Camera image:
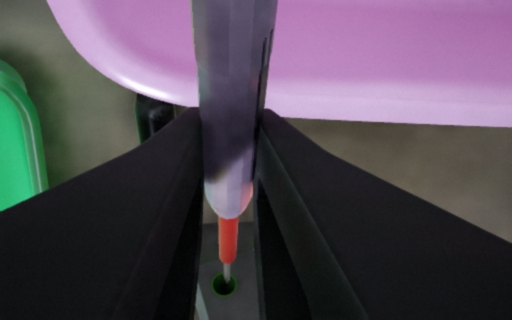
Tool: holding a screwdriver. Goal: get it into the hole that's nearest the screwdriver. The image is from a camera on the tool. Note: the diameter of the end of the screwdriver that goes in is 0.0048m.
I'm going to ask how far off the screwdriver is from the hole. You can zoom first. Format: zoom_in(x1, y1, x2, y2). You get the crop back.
zoom_in(190, 220, 290, 320)
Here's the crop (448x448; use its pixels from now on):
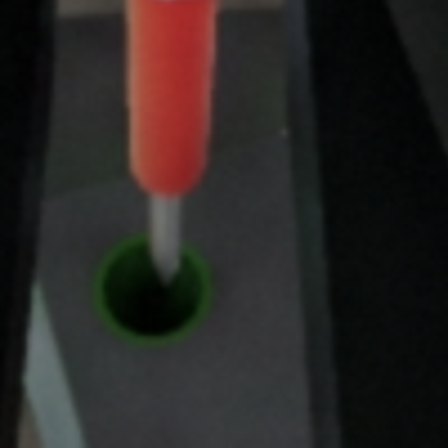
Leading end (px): (165, 278)
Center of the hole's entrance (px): (152, 288)
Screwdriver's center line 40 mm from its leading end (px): (171, 45)
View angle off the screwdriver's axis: 18.7°
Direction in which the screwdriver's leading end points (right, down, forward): [-0.05, 0.52, 0.85]
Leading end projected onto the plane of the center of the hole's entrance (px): (163, 311)
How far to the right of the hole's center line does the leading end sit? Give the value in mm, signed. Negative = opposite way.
0.8
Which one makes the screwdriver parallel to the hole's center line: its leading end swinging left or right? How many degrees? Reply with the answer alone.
Left, 0.9°
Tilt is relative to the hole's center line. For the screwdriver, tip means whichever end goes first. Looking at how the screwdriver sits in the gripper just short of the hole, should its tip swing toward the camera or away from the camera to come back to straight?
Its tip should swing 3.5° toward the camera.
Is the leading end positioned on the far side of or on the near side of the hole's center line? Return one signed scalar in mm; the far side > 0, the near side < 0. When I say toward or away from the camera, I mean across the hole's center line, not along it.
-1.6
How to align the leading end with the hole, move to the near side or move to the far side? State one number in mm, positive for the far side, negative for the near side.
1.6
